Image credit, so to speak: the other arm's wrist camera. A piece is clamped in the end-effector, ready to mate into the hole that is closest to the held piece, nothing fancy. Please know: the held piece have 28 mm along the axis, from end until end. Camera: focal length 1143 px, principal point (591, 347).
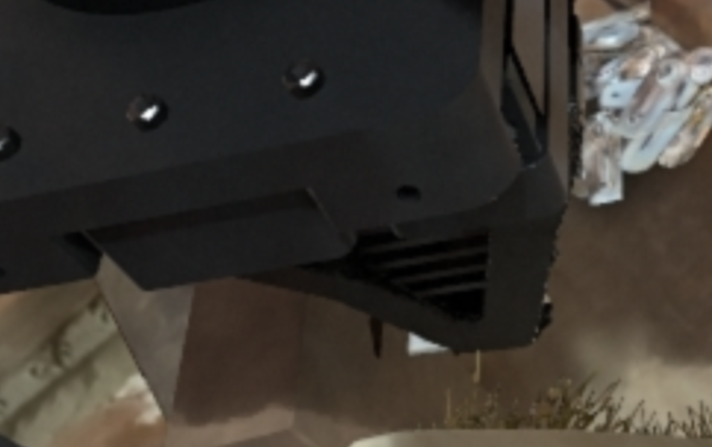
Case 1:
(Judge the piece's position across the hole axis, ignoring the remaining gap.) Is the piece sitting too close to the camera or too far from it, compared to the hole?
Too close
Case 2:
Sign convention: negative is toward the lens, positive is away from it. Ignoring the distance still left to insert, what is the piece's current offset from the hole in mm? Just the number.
-8
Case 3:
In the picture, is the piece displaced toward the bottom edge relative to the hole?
Yes
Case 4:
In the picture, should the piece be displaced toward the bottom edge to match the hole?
No
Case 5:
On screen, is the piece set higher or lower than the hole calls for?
lower
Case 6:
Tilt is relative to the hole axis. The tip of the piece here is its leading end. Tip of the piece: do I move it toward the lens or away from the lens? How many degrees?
Away from the lens, 5.1°
